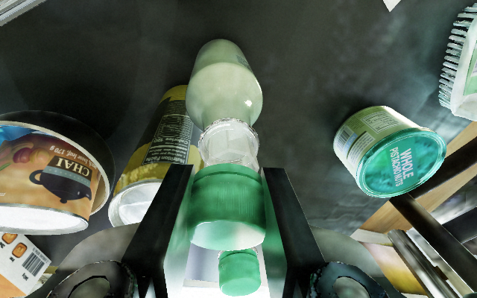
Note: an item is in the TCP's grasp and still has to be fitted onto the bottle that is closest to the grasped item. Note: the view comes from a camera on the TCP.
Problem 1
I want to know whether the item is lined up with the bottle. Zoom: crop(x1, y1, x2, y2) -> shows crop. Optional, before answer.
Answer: crop(140, 90, 300, 250)
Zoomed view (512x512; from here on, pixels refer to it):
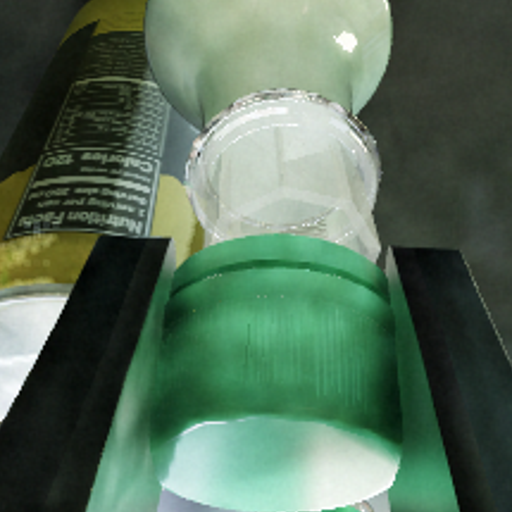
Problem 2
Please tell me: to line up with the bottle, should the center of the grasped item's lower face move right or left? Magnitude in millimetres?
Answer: Right, 2 mm
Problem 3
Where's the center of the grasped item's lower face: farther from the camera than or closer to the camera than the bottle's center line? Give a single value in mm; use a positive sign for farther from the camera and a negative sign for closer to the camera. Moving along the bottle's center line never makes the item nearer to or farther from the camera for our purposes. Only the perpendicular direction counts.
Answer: 0
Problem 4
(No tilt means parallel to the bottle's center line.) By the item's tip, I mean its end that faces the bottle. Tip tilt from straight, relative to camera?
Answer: 13° toward the camera.
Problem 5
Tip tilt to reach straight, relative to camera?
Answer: 13° away from the camera.
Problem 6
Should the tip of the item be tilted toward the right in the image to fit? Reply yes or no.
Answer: no
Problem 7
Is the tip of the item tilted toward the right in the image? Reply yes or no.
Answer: yes
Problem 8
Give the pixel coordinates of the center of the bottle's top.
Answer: [292, 260]
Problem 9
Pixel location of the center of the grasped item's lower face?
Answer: [280, 304]
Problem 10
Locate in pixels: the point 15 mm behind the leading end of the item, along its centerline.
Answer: [275, 437]
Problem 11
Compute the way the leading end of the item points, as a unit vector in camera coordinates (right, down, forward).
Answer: [0.00, -0.73, 0.68]
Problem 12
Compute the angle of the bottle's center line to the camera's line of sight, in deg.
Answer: 40°
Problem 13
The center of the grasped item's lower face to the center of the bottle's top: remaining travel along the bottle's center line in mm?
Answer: 7 mm
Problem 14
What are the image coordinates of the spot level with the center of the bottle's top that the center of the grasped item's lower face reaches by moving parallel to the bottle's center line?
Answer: [277, 263]
